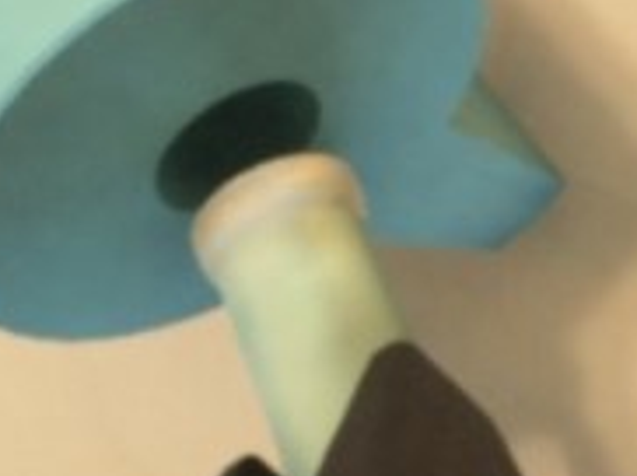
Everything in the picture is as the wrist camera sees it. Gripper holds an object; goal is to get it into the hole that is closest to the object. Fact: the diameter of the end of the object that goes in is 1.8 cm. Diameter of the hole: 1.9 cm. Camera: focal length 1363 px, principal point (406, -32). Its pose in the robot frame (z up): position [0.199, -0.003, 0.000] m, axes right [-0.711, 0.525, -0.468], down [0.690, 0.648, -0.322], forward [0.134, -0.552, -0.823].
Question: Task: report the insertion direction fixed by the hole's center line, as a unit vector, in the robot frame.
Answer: [0.00, -1.00, 0.00]
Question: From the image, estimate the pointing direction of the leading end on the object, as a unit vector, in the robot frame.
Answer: [-0.16, -0.99, -0.02]
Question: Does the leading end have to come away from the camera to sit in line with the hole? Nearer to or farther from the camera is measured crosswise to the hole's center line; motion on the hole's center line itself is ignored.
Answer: No
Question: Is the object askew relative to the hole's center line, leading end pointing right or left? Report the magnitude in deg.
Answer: Right, 9 degrees
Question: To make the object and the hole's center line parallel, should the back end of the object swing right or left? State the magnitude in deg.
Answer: Right, 9 degrees
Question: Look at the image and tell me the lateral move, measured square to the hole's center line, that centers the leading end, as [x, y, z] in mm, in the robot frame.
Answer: [-2.4, 0.0, 5.6]
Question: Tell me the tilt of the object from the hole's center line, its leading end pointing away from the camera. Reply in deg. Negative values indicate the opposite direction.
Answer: -2
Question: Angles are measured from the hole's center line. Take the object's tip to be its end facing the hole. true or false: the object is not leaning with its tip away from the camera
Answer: true
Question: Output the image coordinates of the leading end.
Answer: (270, 199)
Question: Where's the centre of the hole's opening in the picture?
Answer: (240, 147)
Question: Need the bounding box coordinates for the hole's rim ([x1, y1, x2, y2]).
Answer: [155, 80, 320, 211]
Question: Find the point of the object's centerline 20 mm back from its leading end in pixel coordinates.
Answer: (339, 372)
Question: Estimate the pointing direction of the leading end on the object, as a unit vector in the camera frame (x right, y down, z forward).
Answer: [-0.39, -0.75, 0.54]
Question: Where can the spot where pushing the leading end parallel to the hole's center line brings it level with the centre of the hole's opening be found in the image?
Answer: (254, 174)
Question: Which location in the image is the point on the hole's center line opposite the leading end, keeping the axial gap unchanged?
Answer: (256, 173)
